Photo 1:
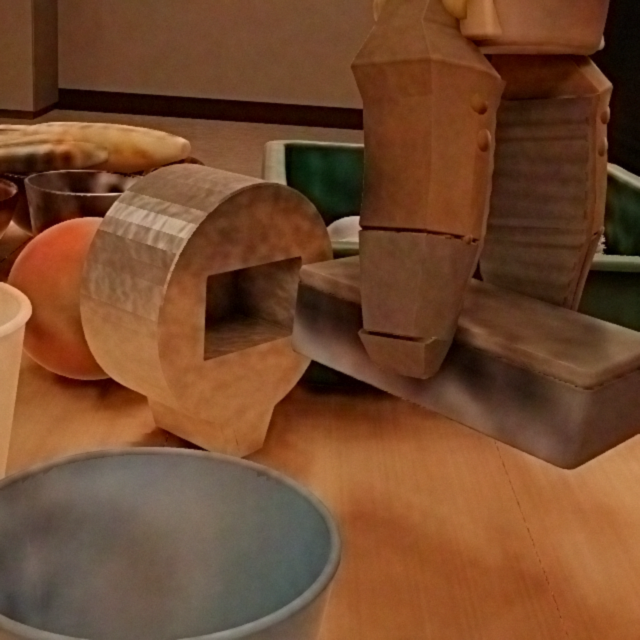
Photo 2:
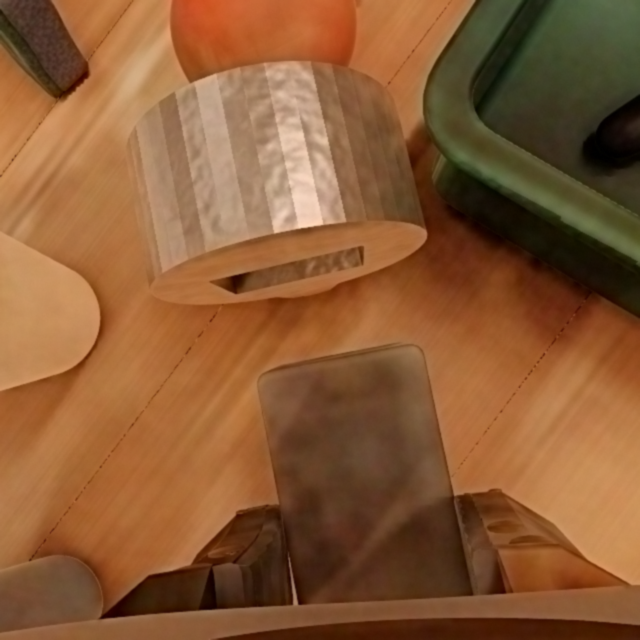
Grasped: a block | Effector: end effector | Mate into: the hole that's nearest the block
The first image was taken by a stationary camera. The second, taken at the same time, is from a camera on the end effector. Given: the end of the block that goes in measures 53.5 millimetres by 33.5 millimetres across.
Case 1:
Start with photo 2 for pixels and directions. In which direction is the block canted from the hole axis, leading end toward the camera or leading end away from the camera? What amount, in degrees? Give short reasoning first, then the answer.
Leading end at (338, 355)
50 mm back along its center line: (366, 499)
If it were straight, that would be at (369, 500)
The difference has a component of 2.3 px away from the camera
At about 0.99 px/mm, that's 2.3 / 0.99 = 2.3 mm
Its back end leans asin(2.3 / 50) = 3° that way, so its leading end points toward the camera
Final answer: toward, 3°

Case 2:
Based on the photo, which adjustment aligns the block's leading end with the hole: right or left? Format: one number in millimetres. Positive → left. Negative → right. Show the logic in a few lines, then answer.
Leading end at (338, 355), hole at (292, 272)
Gap along the axis ≈ 34.3 mm
Pushed straight in, it lands at (317, 260)
Its miss has a component of 27.2 px right
Scale that way ≈ 2.72 px/mm
Offset = 27.2 / 2.72 = 10.0 mm
Final answer: +10.0

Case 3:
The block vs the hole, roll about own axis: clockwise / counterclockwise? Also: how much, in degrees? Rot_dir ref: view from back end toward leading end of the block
clockwise, 1°

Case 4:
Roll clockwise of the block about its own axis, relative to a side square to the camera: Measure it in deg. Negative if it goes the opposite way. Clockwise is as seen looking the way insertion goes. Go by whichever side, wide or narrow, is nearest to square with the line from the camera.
-2

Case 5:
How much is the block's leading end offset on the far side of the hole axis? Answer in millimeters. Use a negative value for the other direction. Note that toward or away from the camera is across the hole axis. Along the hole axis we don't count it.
-11.6
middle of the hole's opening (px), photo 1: (254, 306)
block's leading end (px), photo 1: (337, 297)
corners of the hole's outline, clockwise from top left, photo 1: (206, 276), (302, 255), (296, 333), (203, 361)
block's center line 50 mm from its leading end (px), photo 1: (439, 335)
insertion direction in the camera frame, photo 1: [-0.75, -0.25, 0.61]
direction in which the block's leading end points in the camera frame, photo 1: [-0.74, -0.30, 0.61]
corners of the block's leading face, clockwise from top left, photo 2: (256, 373), (274, 365), (405, 340), (419, 342)
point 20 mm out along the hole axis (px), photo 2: (303, 324)
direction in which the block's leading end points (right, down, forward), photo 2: [-0.19, -0.98, 0.04]
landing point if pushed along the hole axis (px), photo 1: (274, 277)
